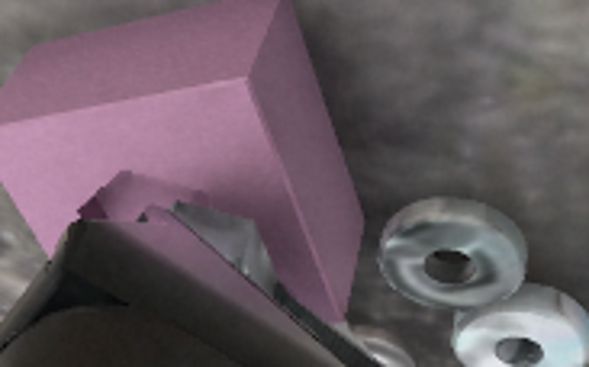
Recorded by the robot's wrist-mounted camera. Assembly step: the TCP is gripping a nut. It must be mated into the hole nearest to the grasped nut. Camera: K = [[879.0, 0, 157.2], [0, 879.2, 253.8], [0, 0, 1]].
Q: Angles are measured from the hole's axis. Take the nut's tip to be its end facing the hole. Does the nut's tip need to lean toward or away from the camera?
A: It needs to lean toward the camera.
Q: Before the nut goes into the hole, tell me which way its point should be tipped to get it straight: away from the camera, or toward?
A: Toward
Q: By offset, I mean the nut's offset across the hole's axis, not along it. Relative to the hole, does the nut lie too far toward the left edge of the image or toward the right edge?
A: It lies too far toward the right edge.
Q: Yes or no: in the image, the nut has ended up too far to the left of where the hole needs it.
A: No
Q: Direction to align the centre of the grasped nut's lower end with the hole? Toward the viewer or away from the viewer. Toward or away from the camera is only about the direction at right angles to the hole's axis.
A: away
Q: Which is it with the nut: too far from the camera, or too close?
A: Too close to the camera, 2.5 mm.
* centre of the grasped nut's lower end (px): (205, 256)
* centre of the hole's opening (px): (156, 234)
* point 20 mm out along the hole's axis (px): (112, 333)
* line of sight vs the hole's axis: 47°
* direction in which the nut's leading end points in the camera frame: [0.25, -0.64, 0.73]
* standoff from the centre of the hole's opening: 0.27 cm
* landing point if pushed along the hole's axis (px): (210, 243)
